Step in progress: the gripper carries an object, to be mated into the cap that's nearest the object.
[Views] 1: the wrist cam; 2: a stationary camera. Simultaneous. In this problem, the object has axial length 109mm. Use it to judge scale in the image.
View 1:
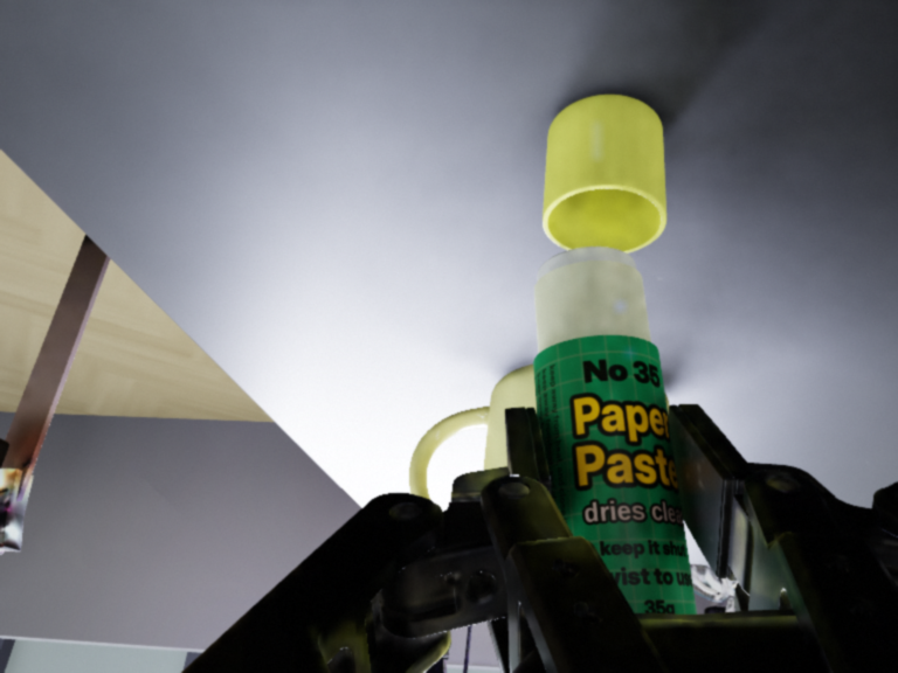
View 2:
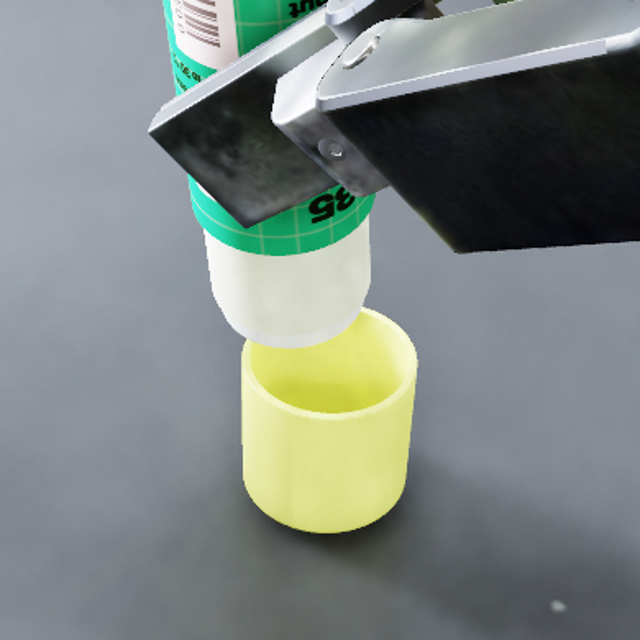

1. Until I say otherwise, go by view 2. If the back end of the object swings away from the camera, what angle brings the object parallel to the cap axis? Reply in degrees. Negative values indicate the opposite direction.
+6

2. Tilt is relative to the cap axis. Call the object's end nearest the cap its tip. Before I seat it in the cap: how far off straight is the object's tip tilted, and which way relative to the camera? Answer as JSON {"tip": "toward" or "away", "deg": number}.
{"tip": "away", "deg": 6}

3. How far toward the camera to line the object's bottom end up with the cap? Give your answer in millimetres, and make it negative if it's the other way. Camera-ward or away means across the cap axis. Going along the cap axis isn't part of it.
+5.1

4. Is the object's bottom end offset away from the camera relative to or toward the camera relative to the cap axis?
away

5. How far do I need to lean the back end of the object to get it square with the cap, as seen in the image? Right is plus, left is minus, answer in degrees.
4°
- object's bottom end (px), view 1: (585, 269)
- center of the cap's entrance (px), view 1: (603, 223)
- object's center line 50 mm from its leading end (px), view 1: (606, 463)
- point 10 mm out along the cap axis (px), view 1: (603, 257)
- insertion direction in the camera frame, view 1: [0.10, -0.89, 0.44]
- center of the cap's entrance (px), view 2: (329, 357)
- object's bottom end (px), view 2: (292, 297)
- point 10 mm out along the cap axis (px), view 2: (331, 314)
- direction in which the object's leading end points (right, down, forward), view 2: [0.04, 0.68, 0.73]
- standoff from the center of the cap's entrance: 9.0 mm
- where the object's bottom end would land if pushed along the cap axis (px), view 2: (291, 337)
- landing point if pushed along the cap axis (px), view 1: (586, 240)
